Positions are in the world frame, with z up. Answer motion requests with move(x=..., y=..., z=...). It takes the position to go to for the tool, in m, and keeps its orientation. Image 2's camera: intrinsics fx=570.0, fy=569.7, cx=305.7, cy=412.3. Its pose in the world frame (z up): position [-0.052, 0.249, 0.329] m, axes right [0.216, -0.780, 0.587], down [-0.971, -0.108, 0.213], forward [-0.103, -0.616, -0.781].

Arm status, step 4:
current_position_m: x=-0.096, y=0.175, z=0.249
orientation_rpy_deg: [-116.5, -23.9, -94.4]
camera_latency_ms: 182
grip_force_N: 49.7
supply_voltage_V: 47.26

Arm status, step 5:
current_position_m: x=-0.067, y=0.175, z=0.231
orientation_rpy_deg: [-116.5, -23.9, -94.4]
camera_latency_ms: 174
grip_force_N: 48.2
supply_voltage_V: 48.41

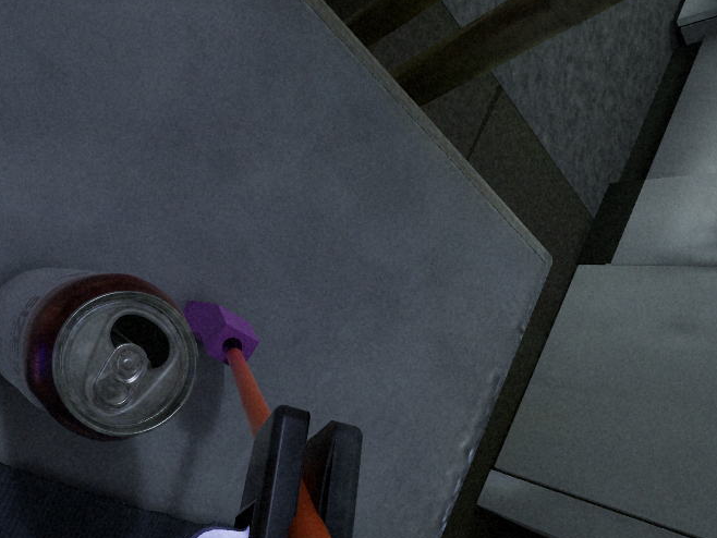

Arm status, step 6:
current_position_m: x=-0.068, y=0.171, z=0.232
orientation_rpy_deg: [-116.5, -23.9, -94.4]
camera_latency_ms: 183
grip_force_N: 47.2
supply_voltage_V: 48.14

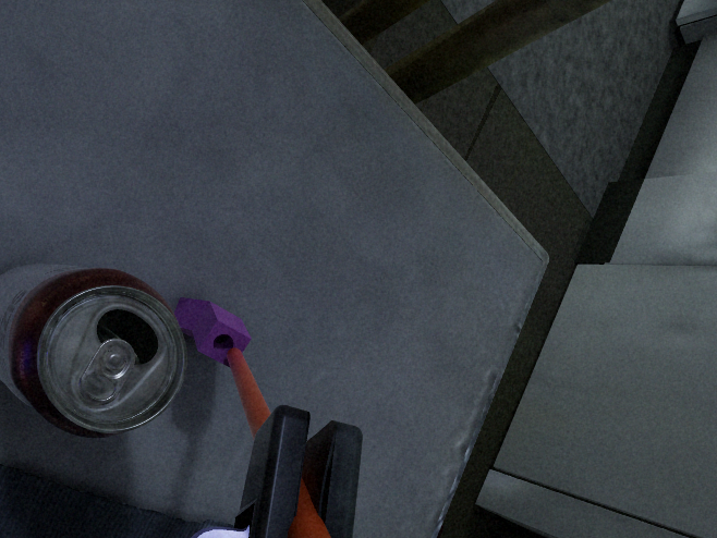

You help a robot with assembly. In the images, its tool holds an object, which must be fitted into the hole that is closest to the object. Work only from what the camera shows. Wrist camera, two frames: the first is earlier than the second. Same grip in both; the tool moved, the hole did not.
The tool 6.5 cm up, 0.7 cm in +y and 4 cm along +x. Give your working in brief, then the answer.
Now at x=-0.068, y=0.171, z=0.232
Move by x=0.040, y=0.007, z=0.065
x: -0.068 + 0.040 = -0.028
y: 0.171 + 0.007 = 0.178
z: 0.232 + 0.065 = 0.297
=> move(x=-0.028, y=0.178, z=0.297)
